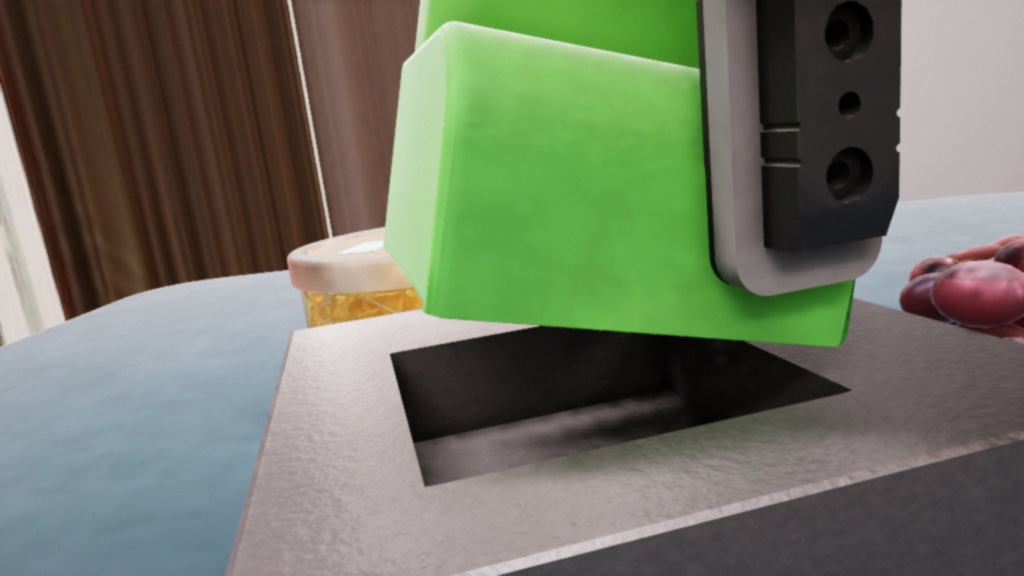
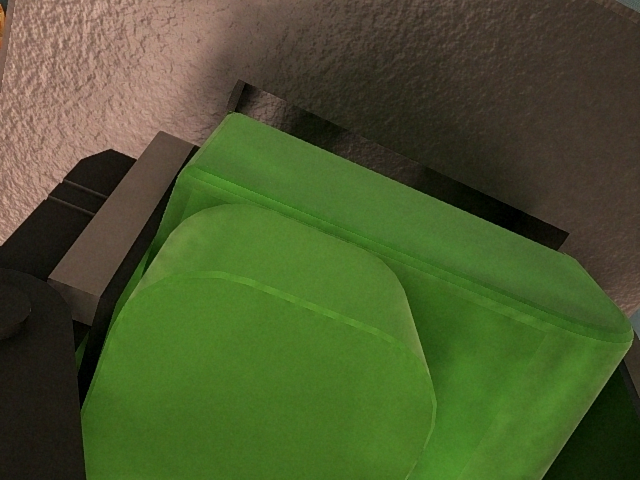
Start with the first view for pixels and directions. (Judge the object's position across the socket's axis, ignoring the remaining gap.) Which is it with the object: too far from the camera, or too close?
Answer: Too close to the camera, 1 mm.
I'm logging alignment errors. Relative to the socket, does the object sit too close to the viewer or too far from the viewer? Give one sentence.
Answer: It sits too close to the viewer.
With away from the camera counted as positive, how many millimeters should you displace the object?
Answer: 1 mm
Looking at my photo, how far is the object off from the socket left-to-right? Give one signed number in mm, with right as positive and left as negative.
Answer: +1 mm
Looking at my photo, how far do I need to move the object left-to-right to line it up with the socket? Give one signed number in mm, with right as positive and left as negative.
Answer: -1 mm
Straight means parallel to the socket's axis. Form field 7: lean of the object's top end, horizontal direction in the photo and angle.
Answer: Right, 14°
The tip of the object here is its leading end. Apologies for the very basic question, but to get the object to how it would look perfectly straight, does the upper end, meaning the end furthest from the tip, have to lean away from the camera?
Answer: No
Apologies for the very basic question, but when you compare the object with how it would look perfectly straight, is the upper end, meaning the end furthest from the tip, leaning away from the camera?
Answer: Yes
